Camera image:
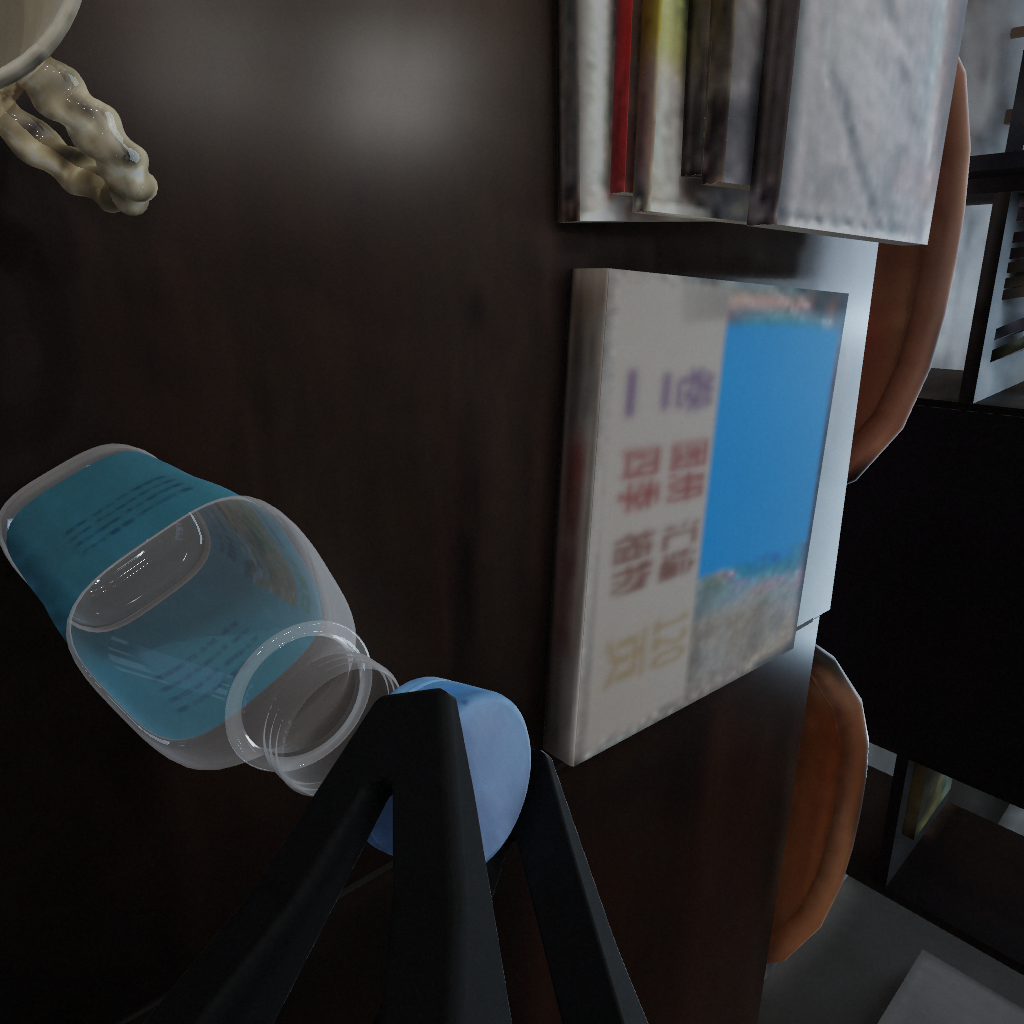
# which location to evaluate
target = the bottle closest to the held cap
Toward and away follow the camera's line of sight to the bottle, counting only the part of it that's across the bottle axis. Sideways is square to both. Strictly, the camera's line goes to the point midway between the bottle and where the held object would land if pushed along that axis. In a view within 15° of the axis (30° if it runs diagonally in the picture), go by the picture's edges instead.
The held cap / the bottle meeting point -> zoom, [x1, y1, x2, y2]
[200, 590, 530, 920]
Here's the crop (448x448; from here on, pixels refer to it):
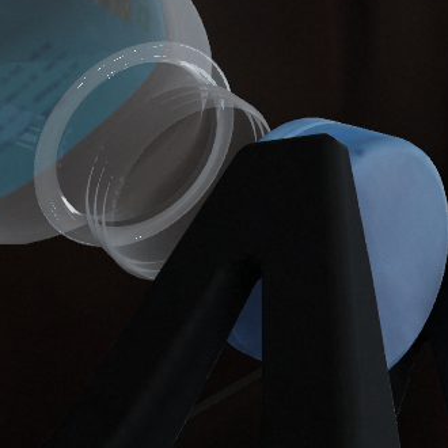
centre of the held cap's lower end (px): [291, 232]
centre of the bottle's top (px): [198, 191]
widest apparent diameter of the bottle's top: 206 px
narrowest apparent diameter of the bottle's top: 142 px
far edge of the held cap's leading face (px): [349, 279]
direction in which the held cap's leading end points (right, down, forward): [-0.78, -0.03, 0.62]
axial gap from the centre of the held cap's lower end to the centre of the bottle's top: 14 mm
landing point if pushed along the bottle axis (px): [234, 188]
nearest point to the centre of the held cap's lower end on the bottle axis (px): [254, 237]
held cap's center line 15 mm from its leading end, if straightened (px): [363, 289]
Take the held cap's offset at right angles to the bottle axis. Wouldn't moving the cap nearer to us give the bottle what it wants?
Yes
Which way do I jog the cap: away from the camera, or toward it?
toward
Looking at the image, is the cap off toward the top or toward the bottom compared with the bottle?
It's off toward the top of the image.
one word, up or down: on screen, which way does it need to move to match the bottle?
down
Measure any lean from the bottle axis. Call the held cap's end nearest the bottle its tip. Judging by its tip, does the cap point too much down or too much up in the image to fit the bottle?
down
